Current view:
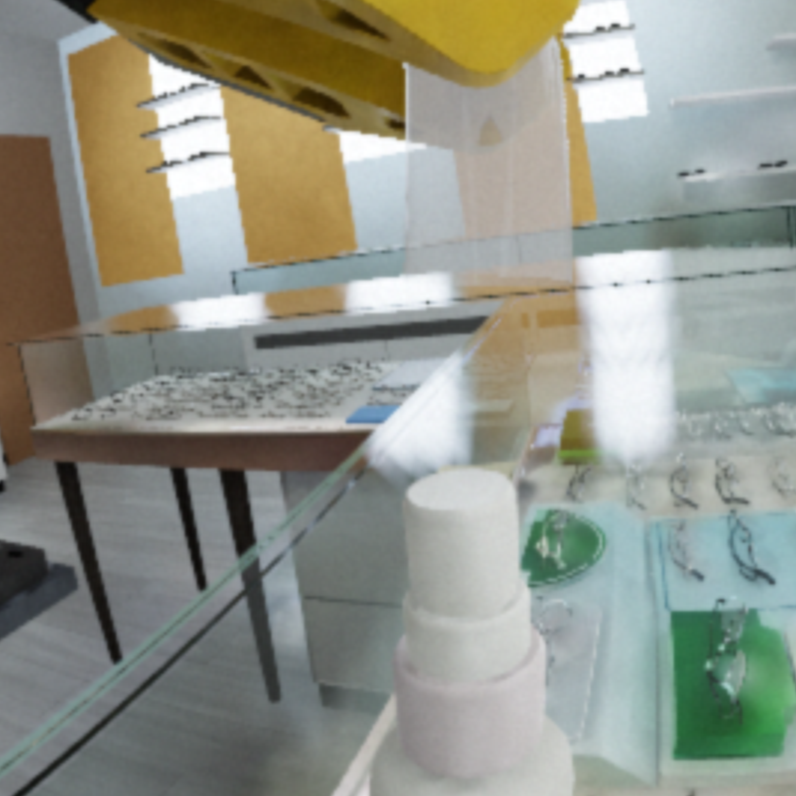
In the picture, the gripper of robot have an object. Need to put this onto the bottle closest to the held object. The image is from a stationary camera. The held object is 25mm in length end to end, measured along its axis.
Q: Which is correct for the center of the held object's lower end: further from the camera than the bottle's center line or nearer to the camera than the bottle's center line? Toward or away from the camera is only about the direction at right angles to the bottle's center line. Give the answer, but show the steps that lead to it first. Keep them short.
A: Lower end at (488, 282), bottle at (458, 488)
Gap along the axis ≈ 22.6 mm
Pushed straight on, it lands at (507, 501)
Its miss has a component of 18.3 px nearer to the camera
Scale that way ≈ 3.66 px/mm
Offset = 18.3 / 3.66 = 5.0 mm
Answer: Nearer

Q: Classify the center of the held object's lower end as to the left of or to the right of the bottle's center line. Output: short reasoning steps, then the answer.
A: Lower end at (488, 282), bottle at (458, 488)
Gap along the axis ≈ 22.6 mm
Pushed straight on, it lands at (507, 501)
Its miss has a component of 48.2 px to the right
Scale that way ≈ 9.3 px/mm
Offset = 48.2 / 9.3 = 5.2 mm
Answer: Right

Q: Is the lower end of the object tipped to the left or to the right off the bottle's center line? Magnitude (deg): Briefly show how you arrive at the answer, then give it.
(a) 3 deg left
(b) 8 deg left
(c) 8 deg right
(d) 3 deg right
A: Lower end at (488, 282)
10 mm back along its center line: (487, 179)
If it were straight, that would be at (473, 177)
The difference has a component of 14.7 px to the right
At about 10.25 px/mm, that's 14.7 / 10.25 = 1.4 mm
Its rear end leans asin(1.4 / 10) = 8° that way, so its lower end points to the left
Answer: b

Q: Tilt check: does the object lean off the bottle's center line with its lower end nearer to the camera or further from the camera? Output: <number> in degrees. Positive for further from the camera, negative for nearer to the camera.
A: -10
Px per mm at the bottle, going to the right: 9.0
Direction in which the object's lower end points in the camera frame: [-0.03, 1.00, 0.01]
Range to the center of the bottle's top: 7.8 cm
